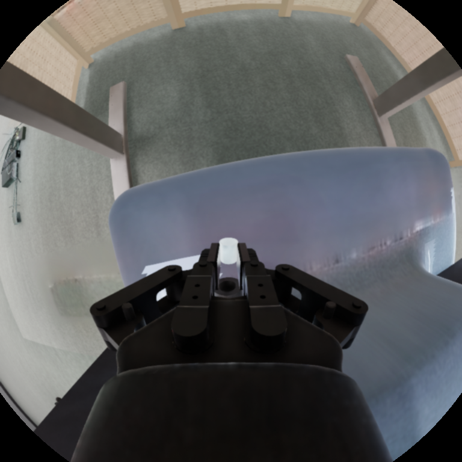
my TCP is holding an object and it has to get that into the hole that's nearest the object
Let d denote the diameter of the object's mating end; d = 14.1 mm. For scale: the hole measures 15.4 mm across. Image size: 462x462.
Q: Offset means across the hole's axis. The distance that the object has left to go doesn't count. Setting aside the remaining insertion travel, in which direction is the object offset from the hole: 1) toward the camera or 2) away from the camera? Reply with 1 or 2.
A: 2

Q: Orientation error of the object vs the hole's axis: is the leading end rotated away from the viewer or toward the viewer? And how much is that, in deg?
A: toward, 1°
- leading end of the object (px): (228, 260)
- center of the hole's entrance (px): (227, 285)
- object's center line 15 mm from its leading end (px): (228, 244)
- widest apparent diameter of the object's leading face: 17 px
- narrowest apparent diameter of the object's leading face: 8 px
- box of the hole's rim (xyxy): [218, 280, 236, 291]
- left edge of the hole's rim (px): (218, 286)
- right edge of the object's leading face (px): (237, 260)
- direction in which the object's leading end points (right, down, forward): [0.00, 0.93, 0.37]
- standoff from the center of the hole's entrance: 24.2 mm
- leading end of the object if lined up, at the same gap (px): (225, 262)
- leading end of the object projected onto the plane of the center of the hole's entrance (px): (230, 283)
